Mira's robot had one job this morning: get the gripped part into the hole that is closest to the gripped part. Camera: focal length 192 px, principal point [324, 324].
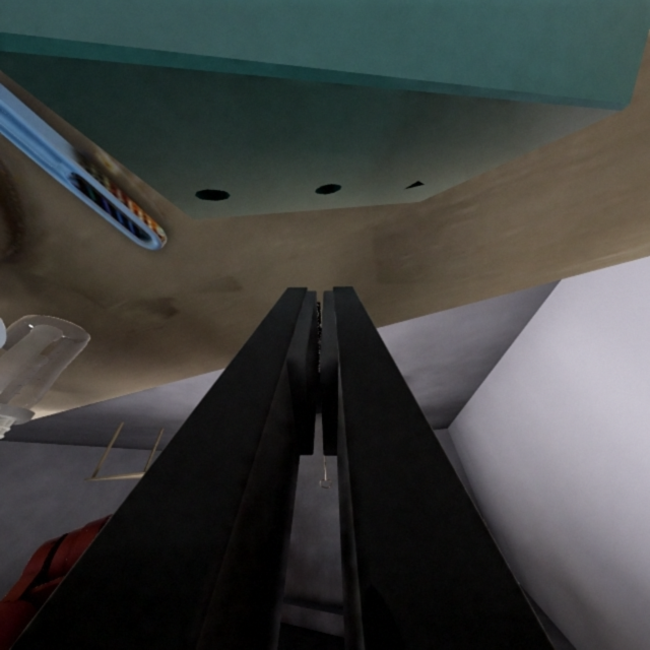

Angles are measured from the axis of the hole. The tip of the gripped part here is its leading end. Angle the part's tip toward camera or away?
away
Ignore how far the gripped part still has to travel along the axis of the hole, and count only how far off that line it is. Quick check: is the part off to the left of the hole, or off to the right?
It's off to the left.
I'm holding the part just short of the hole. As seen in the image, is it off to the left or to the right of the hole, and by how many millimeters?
To the left, 7.3 mm
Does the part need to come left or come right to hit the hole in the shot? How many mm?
Right, 7.3 mm
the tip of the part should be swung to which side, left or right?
left
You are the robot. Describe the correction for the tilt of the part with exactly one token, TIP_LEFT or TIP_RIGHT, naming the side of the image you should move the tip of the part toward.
TIP_LEFT
